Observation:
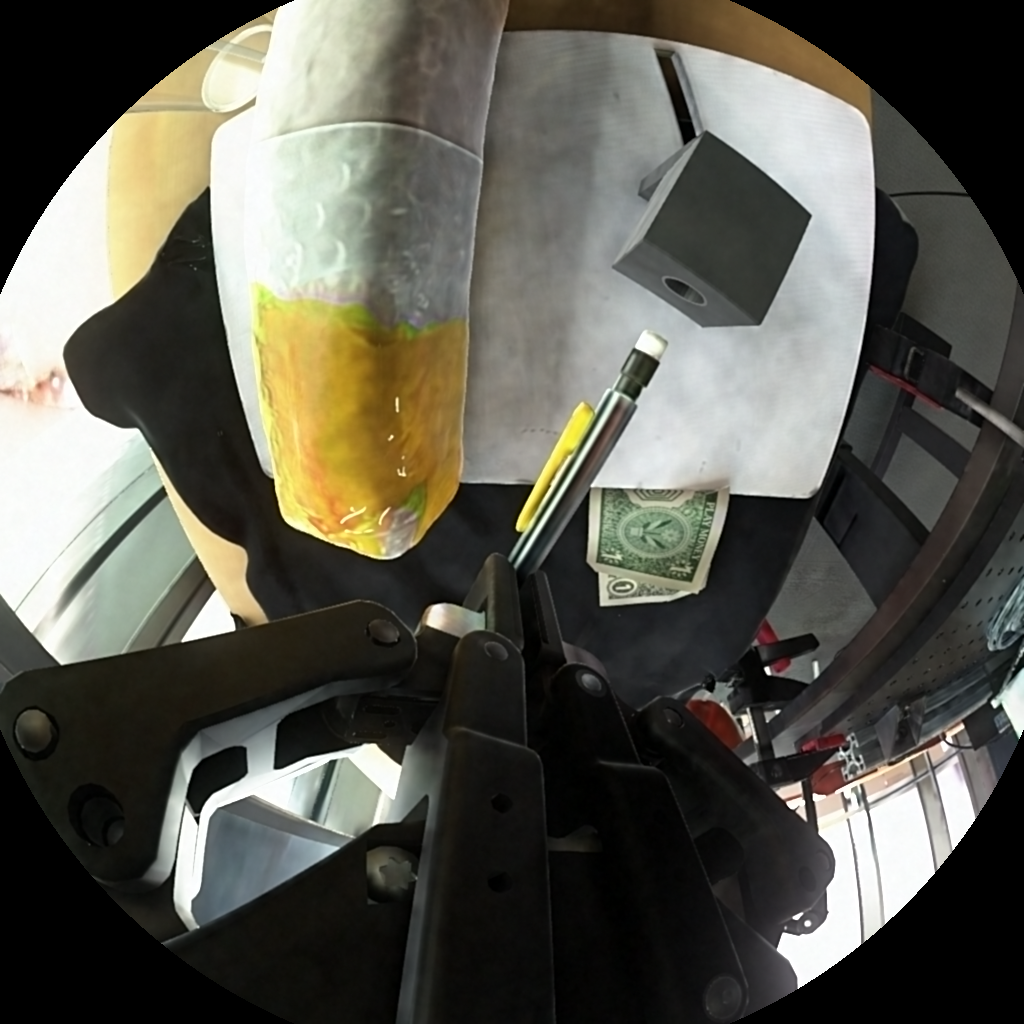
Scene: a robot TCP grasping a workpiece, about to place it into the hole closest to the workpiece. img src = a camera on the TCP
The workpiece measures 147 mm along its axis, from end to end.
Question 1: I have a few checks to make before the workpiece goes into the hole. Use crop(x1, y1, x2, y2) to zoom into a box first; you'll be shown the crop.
crop(560, 270, 760, 470)
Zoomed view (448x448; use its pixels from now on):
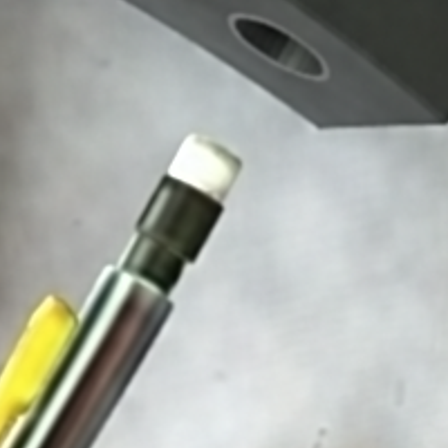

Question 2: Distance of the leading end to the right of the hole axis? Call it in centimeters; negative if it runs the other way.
-0.04

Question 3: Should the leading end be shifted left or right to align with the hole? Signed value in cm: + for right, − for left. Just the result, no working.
+0.04
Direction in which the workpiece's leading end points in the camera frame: [0.45, -0.81, -0.38]
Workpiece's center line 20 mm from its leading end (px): (124, 313)
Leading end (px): (217, 148)
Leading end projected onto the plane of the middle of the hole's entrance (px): (272, 50)
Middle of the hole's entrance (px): (278, 47)

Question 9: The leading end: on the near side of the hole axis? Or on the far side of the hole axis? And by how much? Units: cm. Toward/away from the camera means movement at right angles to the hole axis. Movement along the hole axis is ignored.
Far side, 0.18 cm

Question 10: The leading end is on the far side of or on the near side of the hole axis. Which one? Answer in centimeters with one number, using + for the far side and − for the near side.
+0.18
